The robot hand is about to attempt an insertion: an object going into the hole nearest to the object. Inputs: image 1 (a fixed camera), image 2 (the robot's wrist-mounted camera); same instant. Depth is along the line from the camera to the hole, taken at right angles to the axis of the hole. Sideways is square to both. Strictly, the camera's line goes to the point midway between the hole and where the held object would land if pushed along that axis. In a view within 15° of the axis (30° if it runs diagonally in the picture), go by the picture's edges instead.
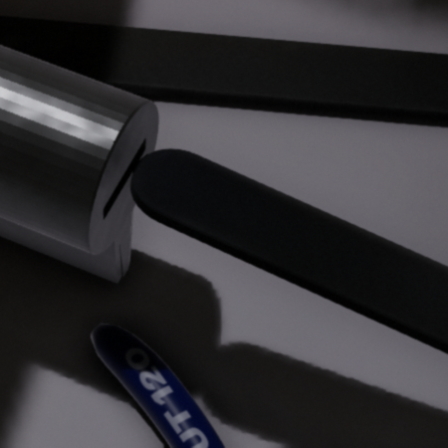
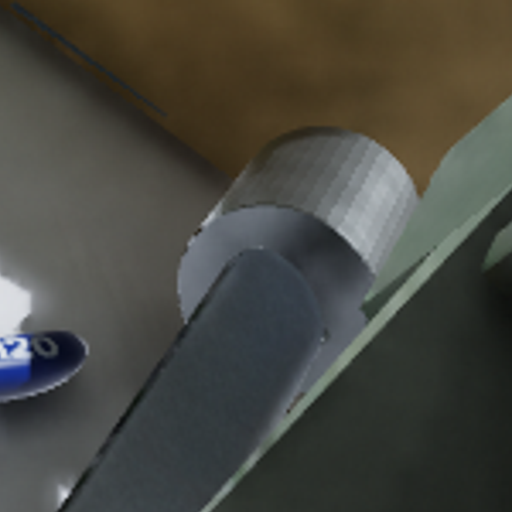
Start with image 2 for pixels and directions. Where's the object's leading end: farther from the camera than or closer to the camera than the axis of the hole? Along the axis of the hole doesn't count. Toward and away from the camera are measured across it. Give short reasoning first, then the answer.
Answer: Image 2: leading end at [292, 274], hole at [276, 301]
Image 1: leading end at [135, 168], hole at [124, 178]
Let g be the gap along the axis, d the offset away from image 2's camera, and s the offset to the right in image 2
s ≈ 0.0 mm
In image 2 it looks -5.6 mm out along the axis: 0.51 g + 0.86 d = -5.6
In image 1 it looks 1.4 mm out along the axis: 0.97 g + 0.24 d + 0.09 s = 1.4
Solving: g = 3.6 mm, d = -8.6 mm
Answer: closer
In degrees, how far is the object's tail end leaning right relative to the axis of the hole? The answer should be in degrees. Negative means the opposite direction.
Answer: -1
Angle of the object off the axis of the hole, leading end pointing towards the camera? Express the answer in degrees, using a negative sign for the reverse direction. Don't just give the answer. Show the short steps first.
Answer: Leading end at [292, 274]
50 mm back along its center line: [190, 442]
If it were straight, that would be at [210, 416]
The difference has a component of 34.4 px farther from the camera
At about 5.38 px/mm, that's 34.4 / 5.38 = 6.4 mm
Its tail end leans asin(6.4 / 50) = 7° that way, so its leading end points closer to the camera
Answer: 7
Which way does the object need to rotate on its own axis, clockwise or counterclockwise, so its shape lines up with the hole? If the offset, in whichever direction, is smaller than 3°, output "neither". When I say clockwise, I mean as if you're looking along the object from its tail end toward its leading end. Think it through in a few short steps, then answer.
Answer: Across its leading end, its midline runs from [272, 251] to [312, 297]
Matched to the hole, that would run from [269, 254] to [316, 294]
So it's rolled about 10° clockwise
Answer: counterclockwise
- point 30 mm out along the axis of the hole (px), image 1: [241, 223]
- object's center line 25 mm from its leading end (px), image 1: [233, 213]
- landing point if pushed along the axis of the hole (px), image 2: [297, 266]
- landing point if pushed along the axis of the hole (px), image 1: [121, 163]
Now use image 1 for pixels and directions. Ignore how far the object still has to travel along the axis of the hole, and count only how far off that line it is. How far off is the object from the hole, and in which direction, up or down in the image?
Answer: 3.1 mm up
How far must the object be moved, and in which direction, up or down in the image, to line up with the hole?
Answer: 3.1 mm down
